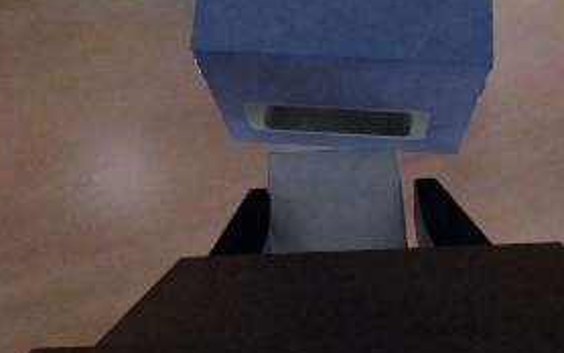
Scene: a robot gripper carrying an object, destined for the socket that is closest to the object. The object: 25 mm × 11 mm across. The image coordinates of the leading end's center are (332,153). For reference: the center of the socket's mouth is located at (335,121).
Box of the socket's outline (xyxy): [257, 104, 414, 137]
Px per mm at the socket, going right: 4.9
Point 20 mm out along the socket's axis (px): (330,220)
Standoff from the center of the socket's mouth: 8.1 mm
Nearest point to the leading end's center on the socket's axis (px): (333,160)
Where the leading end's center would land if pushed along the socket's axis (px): (334,113)
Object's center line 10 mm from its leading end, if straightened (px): (329,205)
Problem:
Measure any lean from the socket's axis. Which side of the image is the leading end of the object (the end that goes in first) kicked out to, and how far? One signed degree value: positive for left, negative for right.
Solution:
7°
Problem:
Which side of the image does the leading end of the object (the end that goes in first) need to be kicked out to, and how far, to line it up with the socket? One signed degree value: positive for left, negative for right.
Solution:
-7°
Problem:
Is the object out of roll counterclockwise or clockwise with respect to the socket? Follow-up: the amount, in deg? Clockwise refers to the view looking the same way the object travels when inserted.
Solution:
0°
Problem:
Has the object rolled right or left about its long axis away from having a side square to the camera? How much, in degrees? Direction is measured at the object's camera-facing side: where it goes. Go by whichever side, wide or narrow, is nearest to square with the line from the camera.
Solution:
1° left
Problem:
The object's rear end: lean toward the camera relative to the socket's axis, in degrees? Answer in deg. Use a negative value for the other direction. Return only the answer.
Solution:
-1
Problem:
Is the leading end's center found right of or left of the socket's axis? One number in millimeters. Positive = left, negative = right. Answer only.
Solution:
+0.3
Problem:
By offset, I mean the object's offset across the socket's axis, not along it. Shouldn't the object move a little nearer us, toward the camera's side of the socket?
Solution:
No
